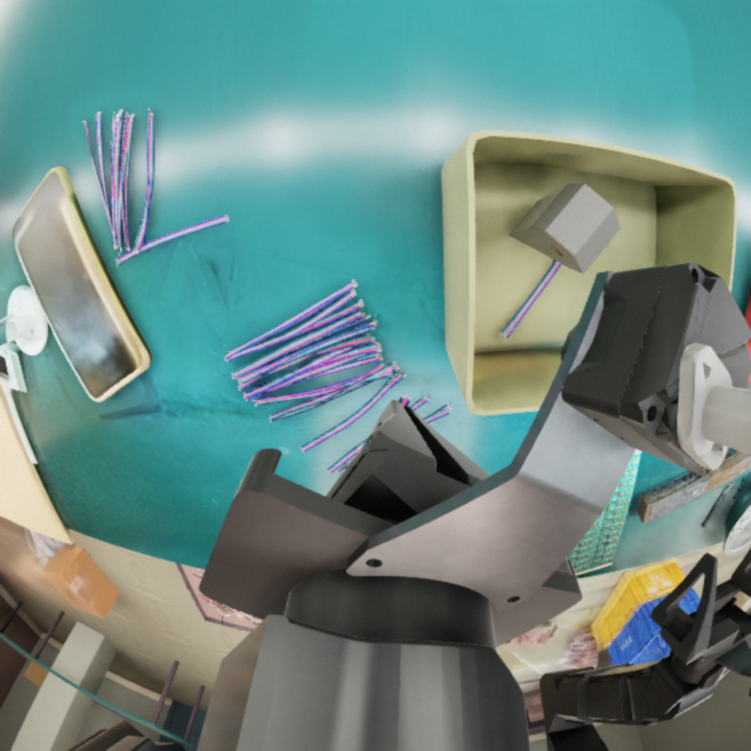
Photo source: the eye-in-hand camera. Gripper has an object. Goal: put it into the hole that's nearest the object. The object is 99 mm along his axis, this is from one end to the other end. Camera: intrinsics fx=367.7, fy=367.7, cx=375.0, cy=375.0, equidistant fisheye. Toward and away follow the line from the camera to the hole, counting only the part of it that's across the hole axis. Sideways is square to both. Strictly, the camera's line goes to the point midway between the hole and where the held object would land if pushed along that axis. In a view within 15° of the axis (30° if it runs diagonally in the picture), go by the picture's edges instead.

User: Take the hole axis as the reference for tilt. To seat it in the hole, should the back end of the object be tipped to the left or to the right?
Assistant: left

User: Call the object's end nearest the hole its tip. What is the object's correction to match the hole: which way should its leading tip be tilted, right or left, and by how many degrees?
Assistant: Right, 10 degrees

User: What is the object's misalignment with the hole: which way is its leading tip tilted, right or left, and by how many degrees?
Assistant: Left, 10 degrees

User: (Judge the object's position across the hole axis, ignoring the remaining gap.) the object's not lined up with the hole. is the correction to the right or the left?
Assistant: to the right
